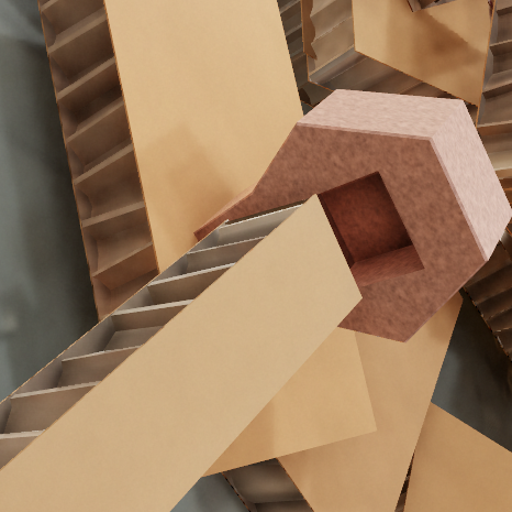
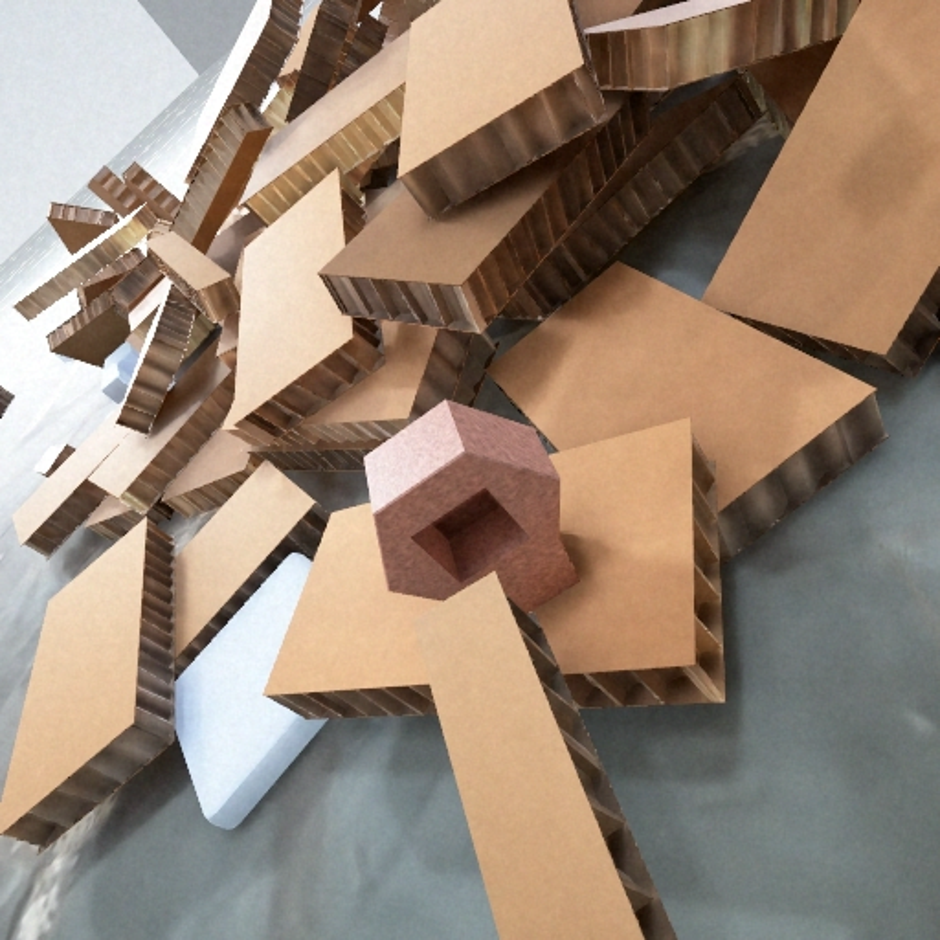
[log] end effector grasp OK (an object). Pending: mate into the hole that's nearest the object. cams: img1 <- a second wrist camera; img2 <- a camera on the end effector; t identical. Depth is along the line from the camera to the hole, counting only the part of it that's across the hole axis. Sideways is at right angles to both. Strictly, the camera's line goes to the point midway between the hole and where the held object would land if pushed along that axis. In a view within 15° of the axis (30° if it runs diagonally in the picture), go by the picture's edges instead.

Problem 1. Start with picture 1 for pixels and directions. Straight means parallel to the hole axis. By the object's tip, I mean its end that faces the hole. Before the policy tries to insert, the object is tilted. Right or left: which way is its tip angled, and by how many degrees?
Right, 3 degrees

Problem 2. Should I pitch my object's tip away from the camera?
Yes.

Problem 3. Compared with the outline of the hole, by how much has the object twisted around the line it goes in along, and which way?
Clockwise, 3°.

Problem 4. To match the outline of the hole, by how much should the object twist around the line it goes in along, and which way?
Anticlockwise, 3°.

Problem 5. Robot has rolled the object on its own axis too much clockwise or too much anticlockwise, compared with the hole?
clockwise

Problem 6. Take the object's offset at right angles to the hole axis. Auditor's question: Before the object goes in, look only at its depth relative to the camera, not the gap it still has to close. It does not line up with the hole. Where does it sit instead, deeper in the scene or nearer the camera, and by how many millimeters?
Nearer the camera, 0.7 mm

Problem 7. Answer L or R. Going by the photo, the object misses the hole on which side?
L
